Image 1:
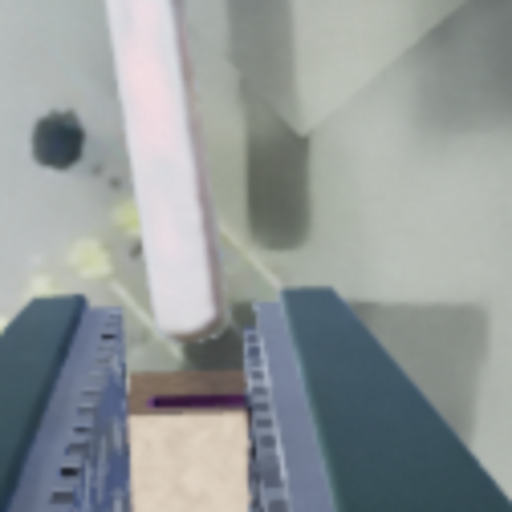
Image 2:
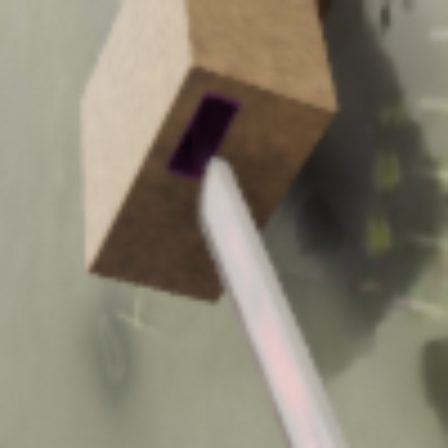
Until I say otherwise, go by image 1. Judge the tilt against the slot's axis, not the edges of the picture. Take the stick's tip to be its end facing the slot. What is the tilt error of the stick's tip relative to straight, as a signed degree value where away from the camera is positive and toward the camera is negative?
-9°

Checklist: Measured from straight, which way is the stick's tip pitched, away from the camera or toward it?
The tip is pitched 9° toward the camera.

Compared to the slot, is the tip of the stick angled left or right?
Right.

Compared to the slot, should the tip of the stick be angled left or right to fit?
Left.

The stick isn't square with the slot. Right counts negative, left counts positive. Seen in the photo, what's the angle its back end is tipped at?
6°
